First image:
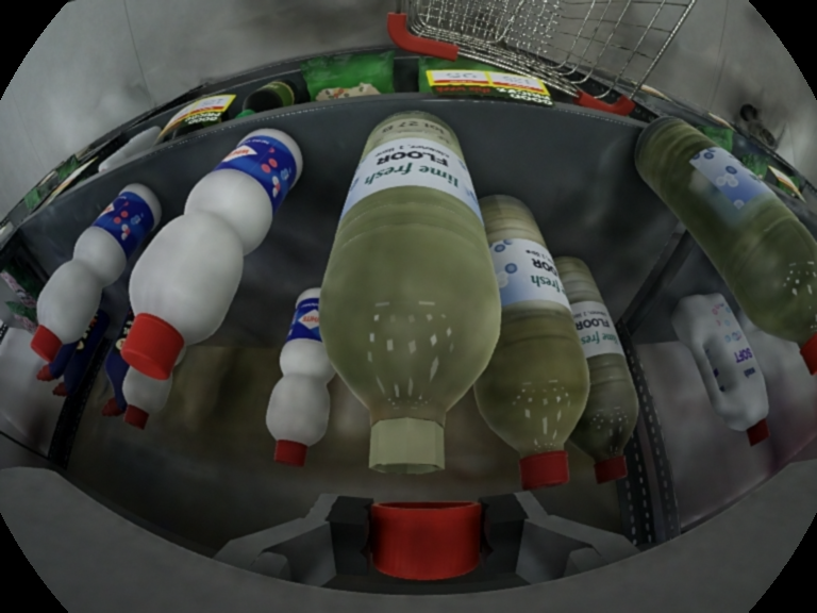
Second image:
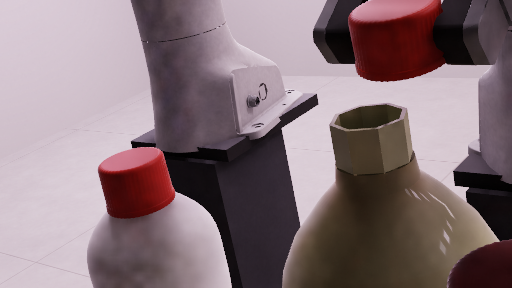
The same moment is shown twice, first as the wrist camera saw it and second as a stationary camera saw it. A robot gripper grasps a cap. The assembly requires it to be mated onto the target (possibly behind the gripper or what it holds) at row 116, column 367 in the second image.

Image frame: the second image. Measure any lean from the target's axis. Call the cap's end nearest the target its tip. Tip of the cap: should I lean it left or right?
Left.
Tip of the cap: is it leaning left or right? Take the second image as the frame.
Right.
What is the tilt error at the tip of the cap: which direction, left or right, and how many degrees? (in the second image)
Right, 4°
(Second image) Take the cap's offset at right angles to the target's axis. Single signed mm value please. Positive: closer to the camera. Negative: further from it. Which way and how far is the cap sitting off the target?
-10.1
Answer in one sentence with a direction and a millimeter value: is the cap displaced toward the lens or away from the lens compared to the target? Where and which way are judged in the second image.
It is displaced 10.1 mm away from the lens.
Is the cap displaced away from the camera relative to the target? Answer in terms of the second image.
Yes
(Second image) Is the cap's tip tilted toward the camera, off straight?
No.
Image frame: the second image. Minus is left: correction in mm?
-13.7 mm
